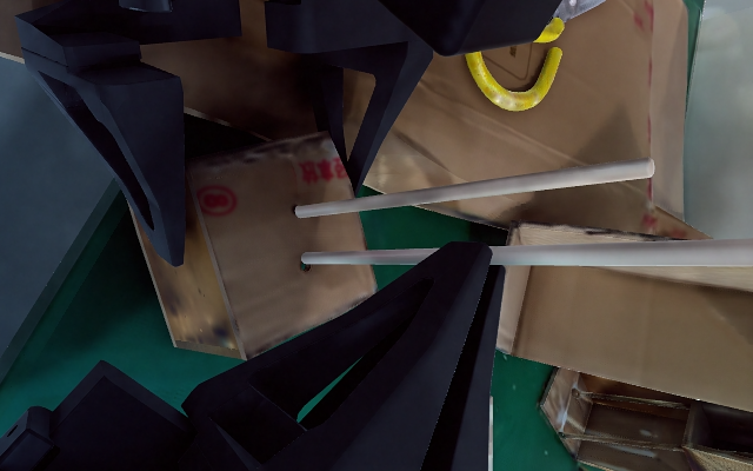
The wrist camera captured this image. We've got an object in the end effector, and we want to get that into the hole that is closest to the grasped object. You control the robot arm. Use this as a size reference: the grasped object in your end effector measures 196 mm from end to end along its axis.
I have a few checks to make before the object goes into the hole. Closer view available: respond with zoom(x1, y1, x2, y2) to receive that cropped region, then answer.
zoom(260, 210, 380, 330)
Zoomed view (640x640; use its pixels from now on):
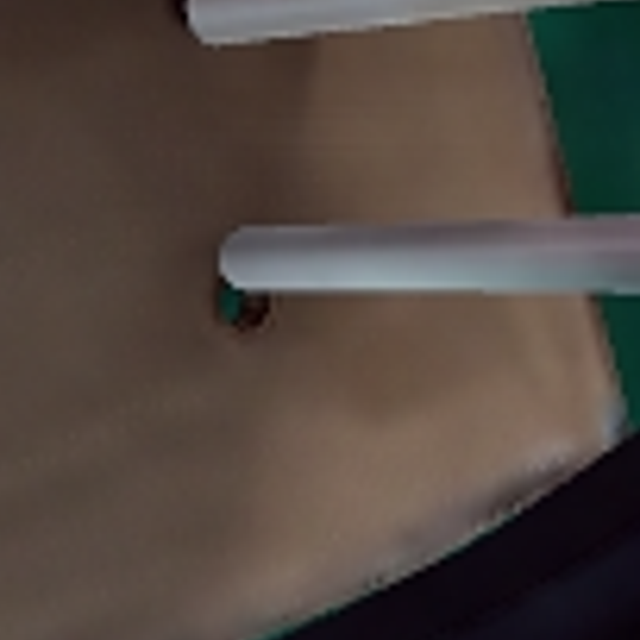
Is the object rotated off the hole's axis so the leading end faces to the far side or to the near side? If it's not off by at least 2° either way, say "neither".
Far side
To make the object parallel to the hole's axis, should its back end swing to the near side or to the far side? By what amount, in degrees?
Far side, 7.1°
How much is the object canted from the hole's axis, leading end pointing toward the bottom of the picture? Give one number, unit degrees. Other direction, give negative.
-0.1
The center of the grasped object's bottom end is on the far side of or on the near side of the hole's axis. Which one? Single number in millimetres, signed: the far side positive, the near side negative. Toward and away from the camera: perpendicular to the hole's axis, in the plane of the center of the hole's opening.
-1
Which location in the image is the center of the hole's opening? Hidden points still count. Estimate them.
[245, 301]
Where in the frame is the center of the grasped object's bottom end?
[242, 258]
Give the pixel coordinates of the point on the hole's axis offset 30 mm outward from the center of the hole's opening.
[488, 302]
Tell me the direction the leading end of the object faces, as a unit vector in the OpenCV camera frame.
[-0.57, 0.04, 0.82]
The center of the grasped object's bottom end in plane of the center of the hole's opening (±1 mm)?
Yes
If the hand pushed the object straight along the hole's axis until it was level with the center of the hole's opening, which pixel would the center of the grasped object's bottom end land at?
[236, 258]
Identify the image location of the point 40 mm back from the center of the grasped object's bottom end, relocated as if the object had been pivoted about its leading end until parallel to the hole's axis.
[581, 254]
